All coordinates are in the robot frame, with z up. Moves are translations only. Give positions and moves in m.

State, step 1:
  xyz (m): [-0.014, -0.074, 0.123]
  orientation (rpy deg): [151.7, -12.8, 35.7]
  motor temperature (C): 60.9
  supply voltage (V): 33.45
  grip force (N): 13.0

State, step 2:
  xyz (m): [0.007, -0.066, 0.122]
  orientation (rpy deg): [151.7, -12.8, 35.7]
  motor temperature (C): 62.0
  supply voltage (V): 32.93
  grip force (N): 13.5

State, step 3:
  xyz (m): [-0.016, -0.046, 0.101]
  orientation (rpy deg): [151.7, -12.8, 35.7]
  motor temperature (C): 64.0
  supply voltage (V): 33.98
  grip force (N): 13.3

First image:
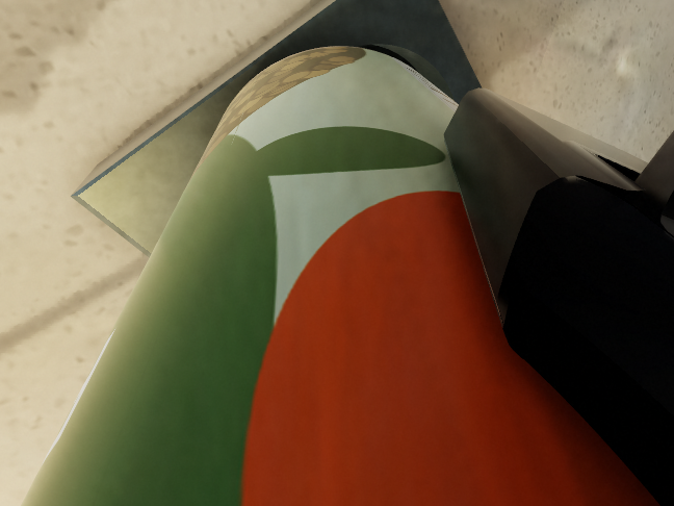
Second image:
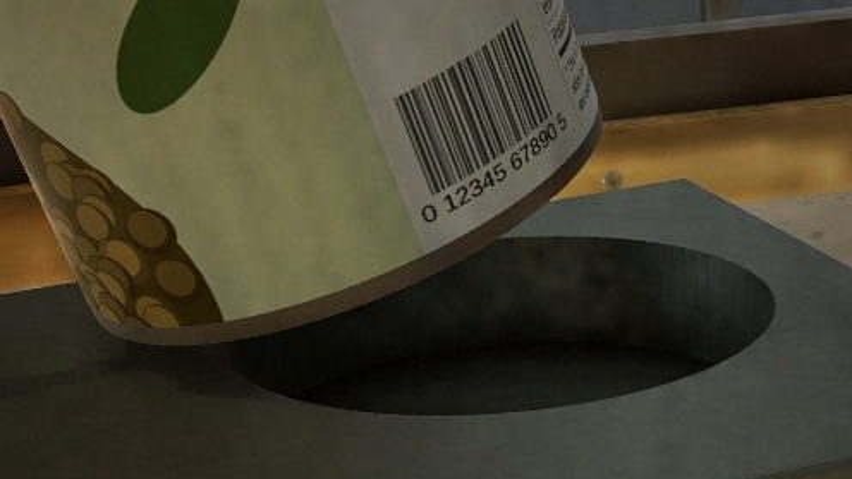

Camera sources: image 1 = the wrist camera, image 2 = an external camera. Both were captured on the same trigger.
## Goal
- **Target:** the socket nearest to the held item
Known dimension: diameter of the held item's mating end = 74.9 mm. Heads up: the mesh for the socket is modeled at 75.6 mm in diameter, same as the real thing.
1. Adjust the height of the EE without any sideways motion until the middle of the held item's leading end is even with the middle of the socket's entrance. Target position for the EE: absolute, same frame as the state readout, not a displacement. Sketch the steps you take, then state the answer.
Now at [-0.016, -0.046, 0.101]
Move by [0.000, 0.000, -0.015]
x: -0.016 + 0.000 = -0.016
y: -0.046 + 0.000 = -0.046
z: 0.101 - 0.015 = 0.086
So: [-0.016, -0.046, 0.086]
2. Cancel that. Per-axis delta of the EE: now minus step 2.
[-0.023, 0.020, -0.021]
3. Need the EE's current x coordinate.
-0.016 m
